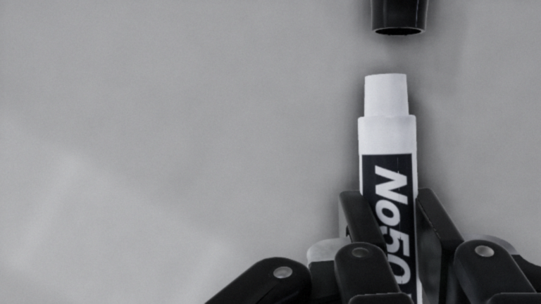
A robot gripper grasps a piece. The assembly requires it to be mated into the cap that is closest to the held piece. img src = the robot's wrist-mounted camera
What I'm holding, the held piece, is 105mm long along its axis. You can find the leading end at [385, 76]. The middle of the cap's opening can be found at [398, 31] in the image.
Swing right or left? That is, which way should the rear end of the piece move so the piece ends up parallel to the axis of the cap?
Left

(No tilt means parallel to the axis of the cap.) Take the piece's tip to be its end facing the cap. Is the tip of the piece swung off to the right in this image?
No.

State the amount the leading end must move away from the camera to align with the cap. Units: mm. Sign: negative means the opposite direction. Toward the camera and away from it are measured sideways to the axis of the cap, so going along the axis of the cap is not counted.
0

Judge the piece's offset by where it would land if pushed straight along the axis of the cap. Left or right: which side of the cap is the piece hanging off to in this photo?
left

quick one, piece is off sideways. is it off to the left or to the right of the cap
to the left

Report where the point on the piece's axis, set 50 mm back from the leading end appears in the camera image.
[390, 243]

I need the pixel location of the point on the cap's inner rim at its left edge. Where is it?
[375, 31]

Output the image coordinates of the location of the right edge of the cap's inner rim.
[421, 31]

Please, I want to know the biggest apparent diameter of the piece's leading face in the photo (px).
41 px

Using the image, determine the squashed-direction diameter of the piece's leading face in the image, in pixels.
4 px

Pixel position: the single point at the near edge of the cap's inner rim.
[398, 27]

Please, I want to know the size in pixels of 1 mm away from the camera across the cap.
0.6

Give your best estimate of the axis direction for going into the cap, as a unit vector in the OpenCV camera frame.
[0.03, -1.00, -0.05]

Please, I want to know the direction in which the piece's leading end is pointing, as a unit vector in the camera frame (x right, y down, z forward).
[-0.03, -1.00, -0.02]

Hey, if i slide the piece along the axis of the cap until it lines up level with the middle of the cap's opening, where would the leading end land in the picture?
[387, 31]

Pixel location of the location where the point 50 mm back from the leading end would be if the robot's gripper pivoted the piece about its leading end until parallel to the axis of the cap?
[378, 241]

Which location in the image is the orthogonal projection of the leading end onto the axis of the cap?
[396, 76]
